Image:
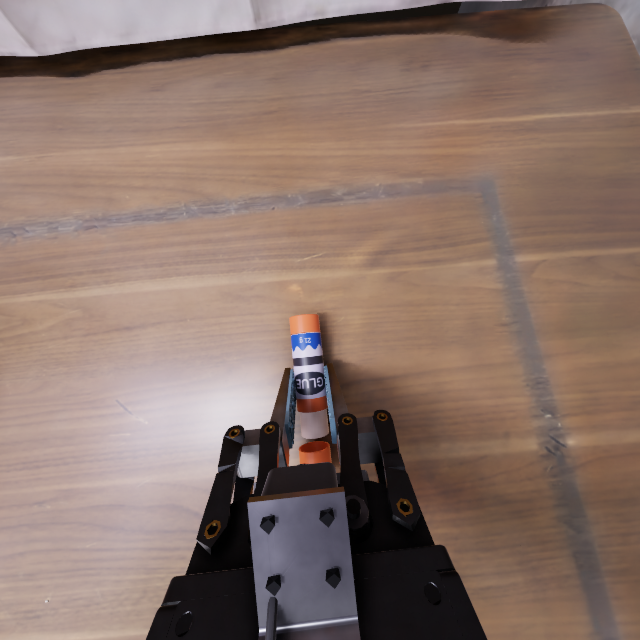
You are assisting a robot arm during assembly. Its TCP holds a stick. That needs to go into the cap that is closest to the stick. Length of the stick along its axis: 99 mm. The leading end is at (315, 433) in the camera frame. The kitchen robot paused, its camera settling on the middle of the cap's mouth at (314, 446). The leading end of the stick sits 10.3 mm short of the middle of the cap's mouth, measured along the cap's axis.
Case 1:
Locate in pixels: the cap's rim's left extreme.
(300, 448)
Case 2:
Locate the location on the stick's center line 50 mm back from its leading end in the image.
(309, 372)
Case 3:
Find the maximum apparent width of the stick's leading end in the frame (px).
28 px
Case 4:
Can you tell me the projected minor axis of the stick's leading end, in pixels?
10 px
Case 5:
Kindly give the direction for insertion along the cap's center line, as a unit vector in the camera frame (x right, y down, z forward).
[0.11, 0.98, -0.19]
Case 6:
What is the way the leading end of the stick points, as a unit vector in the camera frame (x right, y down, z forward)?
[0.10, 0.99, -0.13]
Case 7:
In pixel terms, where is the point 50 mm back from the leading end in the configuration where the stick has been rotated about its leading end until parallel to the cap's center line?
(309, 372)
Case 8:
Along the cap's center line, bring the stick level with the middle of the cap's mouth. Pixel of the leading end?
(316, 446)
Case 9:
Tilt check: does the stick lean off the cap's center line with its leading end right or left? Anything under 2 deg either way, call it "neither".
neither
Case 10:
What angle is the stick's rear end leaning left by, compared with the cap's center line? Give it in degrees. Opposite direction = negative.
0.0
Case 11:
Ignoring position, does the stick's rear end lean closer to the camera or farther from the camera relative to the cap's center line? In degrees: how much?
Closer, 3.4 deg
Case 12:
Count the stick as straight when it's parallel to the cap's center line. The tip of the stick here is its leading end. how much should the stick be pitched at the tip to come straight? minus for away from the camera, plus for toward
+3.4°
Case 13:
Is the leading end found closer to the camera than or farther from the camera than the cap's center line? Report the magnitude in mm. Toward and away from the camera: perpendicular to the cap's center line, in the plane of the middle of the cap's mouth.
Unclear from this view: probably between 8.0 mm closer and 2.0 mm farther. I'd look again from closer, or from another side.
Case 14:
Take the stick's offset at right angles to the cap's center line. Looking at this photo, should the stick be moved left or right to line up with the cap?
It should be moved left.
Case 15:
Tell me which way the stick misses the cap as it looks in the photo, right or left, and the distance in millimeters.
Right, 2.0 millimeters
